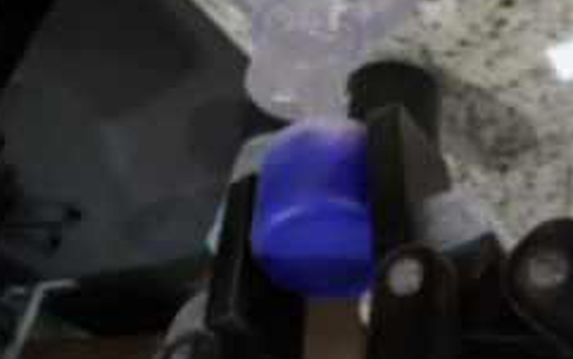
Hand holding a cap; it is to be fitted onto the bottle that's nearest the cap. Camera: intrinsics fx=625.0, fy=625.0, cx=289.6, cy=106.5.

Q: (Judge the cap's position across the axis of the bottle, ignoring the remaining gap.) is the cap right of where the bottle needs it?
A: yes

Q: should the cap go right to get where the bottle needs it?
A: no

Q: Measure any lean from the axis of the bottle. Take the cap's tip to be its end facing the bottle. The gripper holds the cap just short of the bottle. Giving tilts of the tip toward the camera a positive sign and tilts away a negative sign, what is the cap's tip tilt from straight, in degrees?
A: -14.5°

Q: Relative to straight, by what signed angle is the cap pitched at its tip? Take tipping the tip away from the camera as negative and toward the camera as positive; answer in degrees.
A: -14.5°

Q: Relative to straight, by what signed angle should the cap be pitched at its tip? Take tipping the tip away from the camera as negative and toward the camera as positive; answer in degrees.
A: +14.5°

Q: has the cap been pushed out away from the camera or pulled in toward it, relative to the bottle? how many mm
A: pulled in toward the camera, 7 mm

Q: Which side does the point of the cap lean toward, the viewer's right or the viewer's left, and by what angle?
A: The viewer's left, 5.5°
